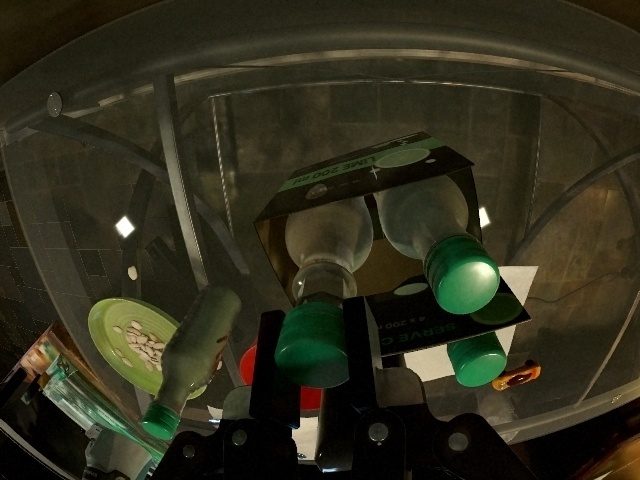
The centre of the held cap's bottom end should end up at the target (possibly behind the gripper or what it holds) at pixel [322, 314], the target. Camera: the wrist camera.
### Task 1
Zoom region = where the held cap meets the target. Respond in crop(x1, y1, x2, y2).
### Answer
crop(260, 260, 380, 380)
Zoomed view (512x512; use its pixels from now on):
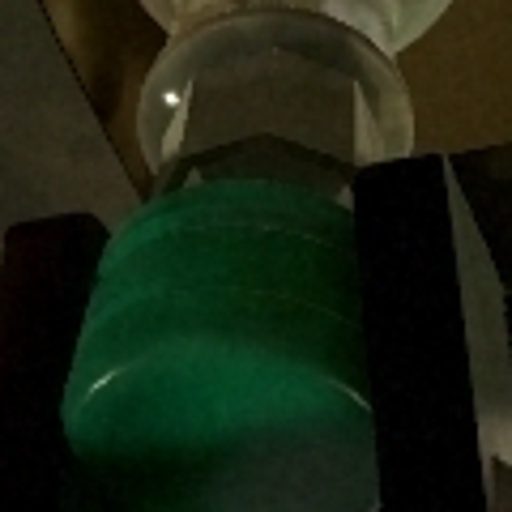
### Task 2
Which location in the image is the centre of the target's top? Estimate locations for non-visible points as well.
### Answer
(266, 230)
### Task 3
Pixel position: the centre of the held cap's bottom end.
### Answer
(254, 298)
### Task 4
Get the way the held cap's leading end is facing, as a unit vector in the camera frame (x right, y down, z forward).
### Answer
[0.09, -0.47, 0.88]
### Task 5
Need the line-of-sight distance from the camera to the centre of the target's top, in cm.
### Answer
11.4 cm
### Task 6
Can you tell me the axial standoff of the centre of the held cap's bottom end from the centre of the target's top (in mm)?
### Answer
8.5
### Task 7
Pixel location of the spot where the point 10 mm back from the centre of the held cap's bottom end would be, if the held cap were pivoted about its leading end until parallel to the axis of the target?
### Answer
(246, 387)
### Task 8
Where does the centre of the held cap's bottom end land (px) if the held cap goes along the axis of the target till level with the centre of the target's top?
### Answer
(261, 232)
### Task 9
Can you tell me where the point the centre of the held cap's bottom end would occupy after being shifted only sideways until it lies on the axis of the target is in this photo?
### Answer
(260, 297)
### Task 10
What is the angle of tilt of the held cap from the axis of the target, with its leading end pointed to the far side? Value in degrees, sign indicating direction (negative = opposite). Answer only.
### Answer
-3
